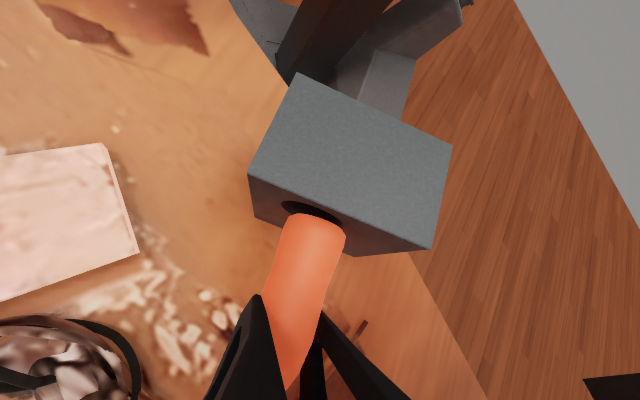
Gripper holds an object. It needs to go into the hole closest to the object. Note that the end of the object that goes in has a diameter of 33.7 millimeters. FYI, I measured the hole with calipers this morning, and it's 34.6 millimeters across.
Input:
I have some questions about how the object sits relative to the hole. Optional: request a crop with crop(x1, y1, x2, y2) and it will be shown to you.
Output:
crop(210, 150, 410, 350)
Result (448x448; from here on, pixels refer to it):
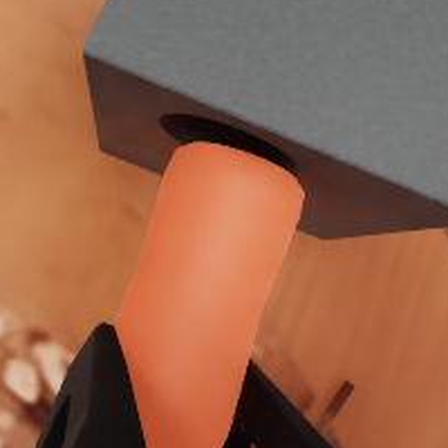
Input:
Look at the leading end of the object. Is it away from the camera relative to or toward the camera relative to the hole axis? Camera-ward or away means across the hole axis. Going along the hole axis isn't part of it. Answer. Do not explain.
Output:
Away
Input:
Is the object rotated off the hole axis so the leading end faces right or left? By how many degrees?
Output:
1° left
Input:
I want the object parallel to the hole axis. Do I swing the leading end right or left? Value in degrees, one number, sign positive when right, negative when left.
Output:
+1
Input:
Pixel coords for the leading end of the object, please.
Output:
[241, 165]
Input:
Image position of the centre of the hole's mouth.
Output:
[228, 147]
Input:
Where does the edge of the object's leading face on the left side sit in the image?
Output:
[181, 144]
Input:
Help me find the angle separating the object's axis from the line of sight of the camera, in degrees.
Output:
77
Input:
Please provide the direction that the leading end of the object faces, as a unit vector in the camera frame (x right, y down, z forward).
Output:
[0.32, -0.90, 0.31]
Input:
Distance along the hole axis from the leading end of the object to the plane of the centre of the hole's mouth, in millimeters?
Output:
1.4 mm
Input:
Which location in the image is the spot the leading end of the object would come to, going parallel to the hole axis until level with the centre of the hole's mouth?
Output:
[243, 160]
